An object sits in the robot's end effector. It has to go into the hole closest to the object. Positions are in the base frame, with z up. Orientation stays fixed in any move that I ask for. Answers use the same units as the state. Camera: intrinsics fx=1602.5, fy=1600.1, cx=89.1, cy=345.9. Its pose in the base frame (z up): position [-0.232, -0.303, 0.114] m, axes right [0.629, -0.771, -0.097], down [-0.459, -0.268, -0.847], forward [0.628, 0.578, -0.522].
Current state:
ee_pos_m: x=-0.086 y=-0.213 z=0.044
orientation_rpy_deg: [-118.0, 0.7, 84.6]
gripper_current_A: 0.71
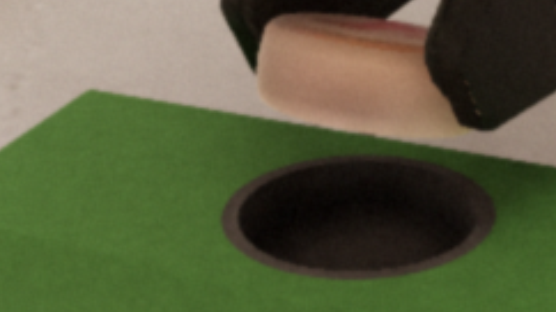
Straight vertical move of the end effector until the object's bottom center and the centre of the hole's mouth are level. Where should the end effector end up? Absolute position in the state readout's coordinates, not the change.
x=-0.086 y=-0.213 z=0.032

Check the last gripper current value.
0.71 A
